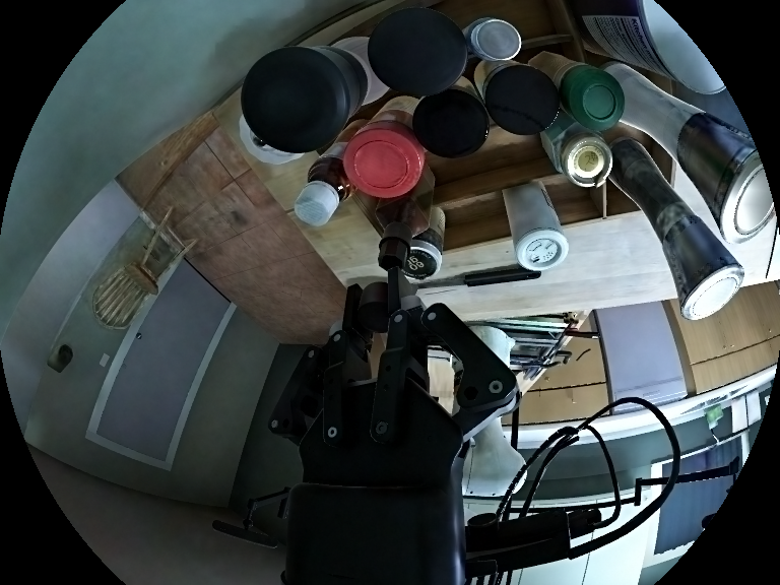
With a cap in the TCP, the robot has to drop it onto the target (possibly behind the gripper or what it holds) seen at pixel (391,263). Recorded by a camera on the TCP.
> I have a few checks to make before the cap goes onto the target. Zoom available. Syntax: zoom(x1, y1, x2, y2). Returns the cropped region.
zoom(310, 240, 430, 360)
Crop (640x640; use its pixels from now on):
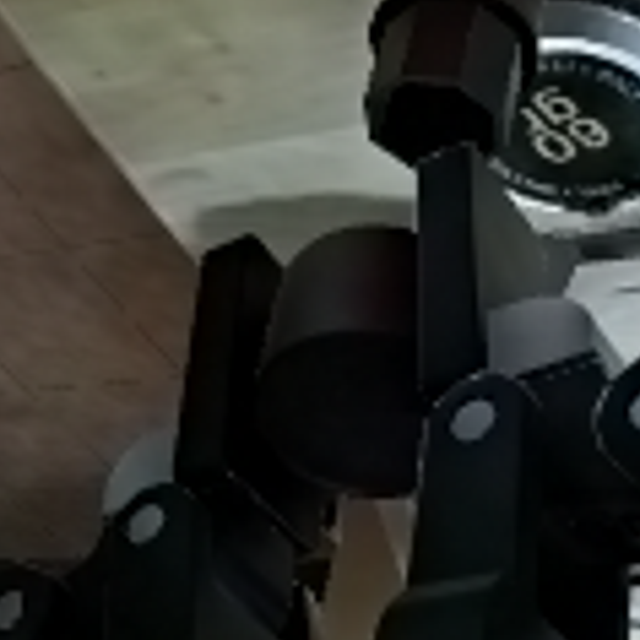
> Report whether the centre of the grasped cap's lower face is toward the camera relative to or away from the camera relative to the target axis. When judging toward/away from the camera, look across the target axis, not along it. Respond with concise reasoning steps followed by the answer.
Leading end at (382, 308), target at (435, 126)
Gap along the axis ≈ 36.6 mm
Pushed straight on, it lands at (436, 95)
Its miss has a component of 30.0 px toward the camera
Scale that way ≈ 4.73 px/mm
Offset = 30.0 / 4.73 = 6.3 mm
So: toward
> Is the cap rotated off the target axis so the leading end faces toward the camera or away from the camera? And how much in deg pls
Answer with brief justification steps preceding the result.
If it were straight, the cap would be seen about 56° from end-on
It's seen about 40° from end-on
Its back end leans 56 - 40 = 16° toward the camera, so its leading end points away from the camera
So: 16° away
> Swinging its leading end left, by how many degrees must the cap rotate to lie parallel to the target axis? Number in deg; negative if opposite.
-4
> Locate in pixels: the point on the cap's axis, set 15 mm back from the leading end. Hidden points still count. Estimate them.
(370, 391)
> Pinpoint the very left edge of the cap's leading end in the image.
(278, 287)
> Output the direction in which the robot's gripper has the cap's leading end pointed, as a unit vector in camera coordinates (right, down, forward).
[0.07, -0.63, 0.78]
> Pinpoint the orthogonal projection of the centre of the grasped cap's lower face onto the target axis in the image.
(383, 337)
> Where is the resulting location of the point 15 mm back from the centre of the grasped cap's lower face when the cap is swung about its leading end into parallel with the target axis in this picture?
(356, 411)
